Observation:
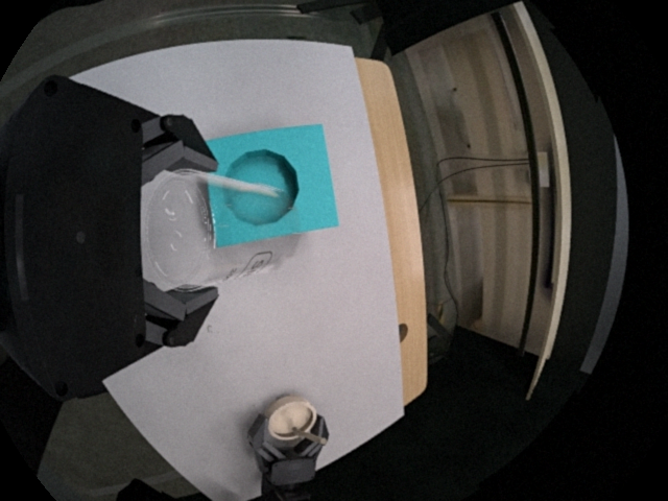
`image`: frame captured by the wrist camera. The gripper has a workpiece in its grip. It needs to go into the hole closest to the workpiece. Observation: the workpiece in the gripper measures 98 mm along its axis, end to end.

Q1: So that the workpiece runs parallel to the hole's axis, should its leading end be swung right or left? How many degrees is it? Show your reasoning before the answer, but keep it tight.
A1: Leading end at [262, 228]
50 mm back along its center line: [224, 229]
If it were straight, that would be at [258, 227]
The difference has a component of 36.0 px left
At about 1.41 px/mm, that's 36.0 / 1.41 = 25.5 mm
Its tail end leans asin(25.5 / 50) = 31° that way, so its leading end points right
=> Left, 31°
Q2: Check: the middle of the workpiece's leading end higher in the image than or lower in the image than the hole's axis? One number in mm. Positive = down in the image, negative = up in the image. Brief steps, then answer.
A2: Leading end at [262, 228], hole at [260, 186]
Gap along the axis ≈ 25.3 mm
Pushed straight in, it lands at [263, 229]
Its miss has a component of 43.1 px down in the image
Scale that way ≈ 1.02 px/mm
Offset = 43.1 / 1.02 = 42.3 mm
=> 42.3
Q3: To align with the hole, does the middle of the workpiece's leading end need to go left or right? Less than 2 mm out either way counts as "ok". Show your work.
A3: Leading end at [262, 228], hole at [260, 186]
Gap along the axis ≈ 25.3 mm
Pushed straight in, it lands at [263, 229]
Its miss has a component of 3.8 px right
Scale that way ≈ 1.02 px/mm
Offset = 3.8 / 1.02 = 3.7 mm
=> Left
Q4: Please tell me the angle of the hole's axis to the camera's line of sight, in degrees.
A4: 11°
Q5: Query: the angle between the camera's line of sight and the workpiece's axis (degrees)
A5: 33°
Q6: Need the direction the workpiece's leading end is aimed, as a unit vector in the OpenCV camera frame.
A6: [0.30, -0.08, 0.95]
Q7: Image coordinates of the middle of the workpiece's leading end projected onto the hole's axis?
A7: [258, 181]
